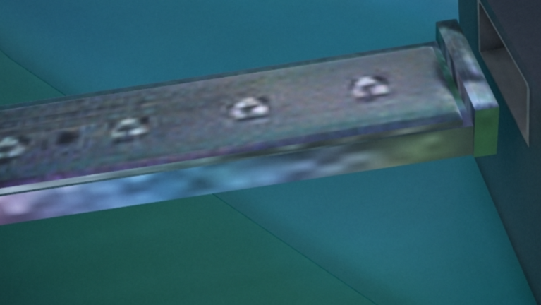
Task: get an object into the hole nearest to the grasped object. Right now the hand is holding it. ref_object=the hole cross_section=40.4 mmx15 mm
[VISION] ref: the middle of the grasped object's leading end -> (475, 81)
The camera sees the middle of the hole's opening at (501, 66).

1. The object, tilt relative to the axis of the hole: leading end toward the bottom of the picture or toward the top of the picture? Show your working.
Leading end at (475, 81)
50 mm back along its center line: (274, 111)
If it were straight, that would be at (275, 120)
The difference has a component of 8.6 px toward the top of the picture
At about 4.08 px/mm, that's 8.6 / 4.08 = 2.1 mm
Its tail end leans asin(2.1 / 50) = 2° that way, so its leading end points toward the bottom of the picture
So: down

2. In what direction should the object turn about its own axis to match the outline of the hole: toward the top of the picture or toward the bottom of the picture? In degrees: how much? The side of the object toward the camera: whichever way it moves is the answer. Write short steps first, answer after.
Across its leading end, its midline runs from (474, 105) to (476, 57)
Matched to the hole, that would run from (474, 106) to (476, 56)
So it's rolled about 2° toward the bottom of the picture
So: 2° up

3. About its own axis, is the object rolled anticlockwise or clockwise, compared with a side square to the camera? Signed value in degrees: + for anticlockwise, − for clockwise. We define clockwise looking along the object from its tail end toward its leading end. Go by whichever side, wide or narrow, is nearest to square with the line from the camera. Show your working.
Across its leading end, its midline runs from (474, 105) to (476, 57)
Square to the camera, that would run from (479, 110) to (472, 52)
So it's rolled about 35° clockwise
So: -35

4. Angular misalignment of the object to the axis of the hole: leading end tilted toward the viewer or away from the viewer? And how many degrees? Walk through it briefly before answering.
If it were straight, the object would be seen about 79° from end-on
It's seen about 77° from end-on
Its tail end leans 79 - 77 = 2° toward the viewer, so its leading end points away from the viewer
So: 2° away

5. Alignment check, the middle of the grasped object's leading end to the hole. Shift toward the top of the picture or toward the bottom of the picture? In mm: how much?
2.4 mm up

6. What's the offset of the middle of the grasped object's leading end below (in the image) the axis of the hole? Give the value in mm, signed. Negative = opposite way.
2.4

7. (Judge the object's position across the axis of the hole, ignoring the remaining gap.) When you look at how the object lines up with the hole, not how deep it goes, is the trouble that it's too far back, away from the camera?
Yes

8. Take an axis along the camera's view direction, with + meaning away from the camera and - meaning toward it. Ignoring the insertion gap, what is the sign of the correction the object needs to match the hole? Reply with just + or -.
-

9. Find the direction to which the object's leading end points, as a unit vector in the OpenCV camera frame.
[0.99, -0.15, 0.00]

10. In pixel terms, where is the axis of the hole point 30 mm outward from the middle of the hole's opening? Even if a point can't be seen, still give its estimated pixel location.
(378, 90)

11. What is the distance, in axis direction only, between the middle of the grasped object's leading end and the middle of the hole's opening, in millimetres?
5.9

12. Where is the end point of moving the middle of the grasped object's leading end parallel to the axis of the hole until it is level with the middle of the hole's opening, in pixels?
(499, 77)
